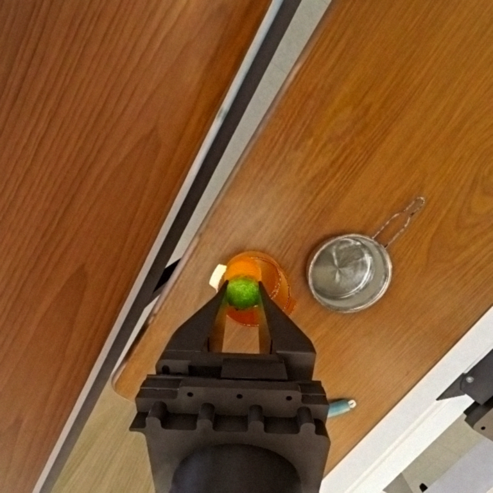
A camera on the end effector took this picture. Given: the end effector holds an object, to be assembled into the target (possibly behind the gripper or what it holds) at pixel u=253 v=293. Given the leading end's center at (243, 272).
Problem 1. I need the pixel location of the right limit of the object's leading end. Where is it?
(261, 272)

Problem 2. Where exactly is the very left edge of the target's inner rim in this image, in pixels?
(218, 293)

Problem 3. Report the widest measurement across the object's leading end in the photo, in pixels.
35

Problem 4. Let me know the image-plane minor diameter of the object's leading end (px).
32

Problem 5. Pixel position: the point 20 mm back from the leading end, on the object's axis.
(242, 281)

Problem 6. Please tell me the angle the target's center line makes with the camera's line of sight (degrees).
25

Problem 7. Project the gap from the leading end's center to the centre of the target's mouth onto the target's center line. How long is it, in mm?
Unclear from this far: about 0 to 20 mm. A closer look would help.

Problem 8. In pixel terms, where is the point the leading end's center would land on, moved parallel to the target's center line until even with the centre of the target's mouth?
(243, 270)

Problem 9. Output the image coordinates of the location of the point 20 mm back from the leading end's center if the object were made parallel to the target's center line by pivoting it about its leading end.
(242, 278)

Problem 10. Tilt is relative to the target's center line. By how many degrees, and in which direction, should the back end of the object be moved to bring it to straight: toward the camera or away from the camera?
8°, toward the camera

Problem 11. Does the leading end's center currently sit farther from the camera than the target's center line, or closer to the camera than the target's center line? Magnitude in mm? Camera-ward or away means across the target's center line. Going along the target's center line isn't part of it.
26.4 mm closer

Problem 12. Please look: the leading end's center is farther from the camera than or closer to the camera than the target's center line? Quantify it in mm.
26.4 mm closer
